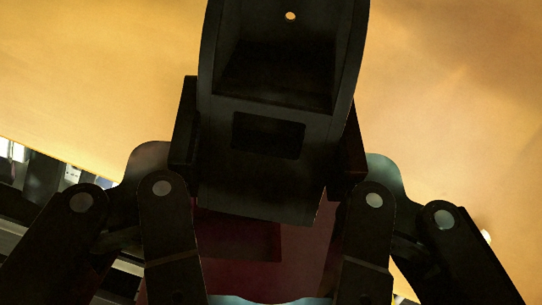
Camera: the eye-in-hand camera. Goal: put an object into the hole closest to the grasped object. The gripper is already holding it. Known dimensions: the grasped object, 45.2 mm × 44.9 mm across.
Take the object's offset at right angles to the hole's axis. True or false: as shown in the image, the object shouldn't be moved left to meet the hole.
False

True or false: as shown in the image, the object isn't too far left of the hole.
True

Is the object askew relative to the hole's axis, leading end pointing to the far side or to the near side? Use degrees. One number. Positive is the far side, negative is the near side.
0

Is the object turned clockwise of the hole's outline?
Yes.

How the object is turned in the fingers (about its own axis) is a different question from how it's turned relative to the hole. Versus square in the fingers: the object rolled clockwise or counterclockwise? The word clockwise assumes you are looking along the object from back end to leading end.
Clockwise

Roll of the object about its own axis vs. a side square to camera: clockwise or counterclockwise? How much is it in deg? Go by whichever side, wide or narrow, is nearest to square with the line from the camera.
2° clockwise

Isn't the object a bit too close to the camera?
Yes

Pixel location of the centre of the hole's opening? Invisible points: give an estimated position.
(234, 218)

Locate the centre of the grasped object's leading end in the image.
(262, 178)

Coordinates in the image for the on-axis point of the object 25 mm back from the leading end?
(269, 132)

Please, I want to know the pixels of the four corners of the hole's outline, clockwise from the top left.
(193, 180), (279, 188), (281, 262), (178, 255)

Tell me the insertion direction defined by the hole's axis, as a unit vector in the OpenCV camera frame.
[-0.14, 0.76, 0.64]

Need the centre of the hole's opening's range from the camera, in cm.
18.6 cm

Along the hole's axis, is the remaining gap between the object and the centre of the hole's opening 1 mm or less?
No

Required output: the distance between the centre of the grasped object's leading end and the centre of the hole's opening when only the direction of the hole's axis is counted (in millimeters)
34

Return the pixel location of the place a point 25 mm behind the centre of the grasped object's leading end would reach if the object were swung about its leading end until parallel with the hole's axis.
(270, 132)

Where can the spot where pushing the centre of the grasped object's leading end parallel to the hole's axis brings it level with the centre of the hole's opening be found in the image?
(253, 227)
